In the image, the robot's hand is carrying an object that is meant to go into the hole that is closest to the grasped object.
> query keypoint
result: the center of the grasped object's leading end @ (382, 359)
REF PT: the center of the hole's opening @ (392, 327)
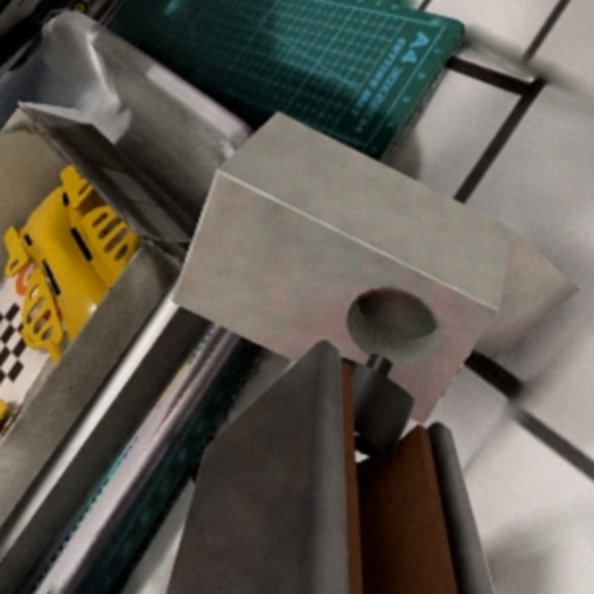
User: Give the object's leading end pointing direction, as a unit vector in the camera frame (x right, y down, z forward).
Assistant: [0.43, -0.77, 0.47]

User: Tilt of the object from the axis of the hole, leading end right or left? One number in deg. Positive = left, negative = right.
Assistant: -7.1

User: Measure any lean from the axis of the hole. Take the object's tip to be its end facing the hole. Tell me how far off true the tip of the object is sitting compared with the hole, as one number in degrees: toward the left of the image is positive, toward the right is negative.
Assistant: -7.1°

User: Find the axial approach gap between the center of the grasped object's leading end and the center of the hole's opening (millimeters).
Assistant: 18.5 mm

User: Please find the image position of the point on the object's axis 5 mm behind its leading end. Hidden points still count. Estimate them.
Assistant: (367, 388)

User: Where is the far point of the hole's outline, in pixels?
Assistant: (379, 361)

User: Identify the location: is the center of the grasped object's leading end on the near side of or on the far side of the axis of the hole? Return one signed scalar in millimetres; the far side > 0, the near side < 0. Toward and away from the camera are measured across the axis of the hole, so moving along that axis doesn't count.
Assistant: -8.0

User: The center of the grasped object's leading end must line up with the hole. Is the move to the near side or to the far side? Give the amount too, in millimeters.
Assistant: far side, 8.0 mm

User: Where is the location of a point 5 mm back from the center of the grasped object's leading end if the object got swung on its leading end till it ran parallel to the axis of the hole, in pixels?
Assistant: (374, 380)

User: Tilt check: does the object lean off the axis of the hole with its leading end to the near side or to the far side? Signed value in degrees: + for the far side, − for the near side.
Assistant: -33.7

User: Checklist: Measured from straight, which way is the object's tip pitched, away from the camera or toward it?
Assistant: The tip is pitched 33.7° toward the camera.

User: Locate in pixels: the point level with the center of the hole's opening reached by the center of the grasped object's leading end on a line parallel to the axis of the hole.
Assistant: (406, 295)
